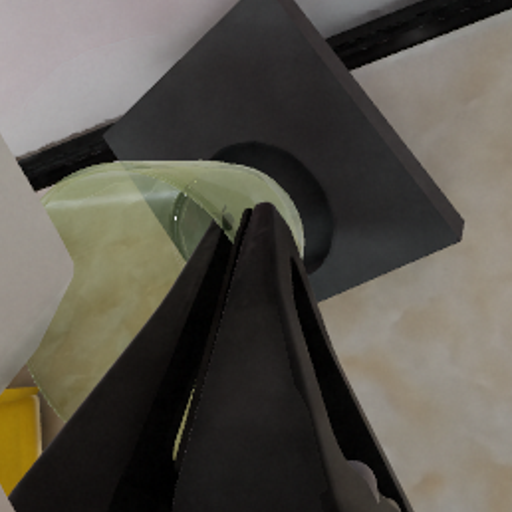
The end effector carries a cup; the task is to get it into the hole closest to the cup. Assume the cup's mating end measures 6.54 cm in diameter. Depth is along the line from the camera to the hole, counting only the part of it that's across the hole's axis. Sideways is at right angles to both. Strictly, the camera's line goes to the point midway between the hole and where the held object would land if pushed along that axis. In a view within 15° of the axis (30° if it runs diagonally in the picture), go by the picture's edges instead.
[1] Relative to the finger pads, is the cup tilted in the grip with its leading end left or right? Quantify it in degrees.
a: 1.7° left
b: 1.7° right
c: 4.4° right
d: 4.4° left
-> c
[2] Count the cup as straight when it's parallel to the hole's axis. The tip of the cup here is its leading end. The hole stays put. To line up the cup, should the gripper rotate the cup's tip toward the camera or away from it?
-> Rotate the tip 13.4° toward the camera.
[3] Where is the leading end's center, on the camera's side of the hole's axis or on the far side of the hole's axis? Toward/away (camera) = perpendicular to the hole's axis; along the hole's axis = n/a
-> far side
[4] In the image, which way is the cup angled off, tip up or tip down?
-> Tip down
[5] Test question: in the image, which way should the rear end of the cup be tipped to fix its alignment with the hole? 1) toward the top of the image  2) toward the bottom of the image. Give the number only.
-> 2
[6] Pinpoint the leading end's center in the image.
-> [235, 233]
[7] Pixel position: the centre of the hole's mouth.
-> [259, 213]
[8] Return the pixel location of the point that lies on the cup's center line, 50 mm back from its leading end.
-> [186, 268]
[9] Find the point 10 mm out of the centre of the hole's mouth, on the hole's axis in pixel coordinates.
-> [249, 222]
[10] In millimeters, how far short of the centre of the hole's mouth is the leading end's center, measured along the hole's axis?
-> 8.1 mm
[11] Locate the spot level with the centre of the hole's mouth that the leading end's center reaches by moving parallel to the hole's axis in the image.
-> [243, 225]
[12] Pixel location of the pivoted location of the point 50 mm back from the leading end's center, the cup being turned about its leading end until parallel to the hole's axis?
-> [171, 291]
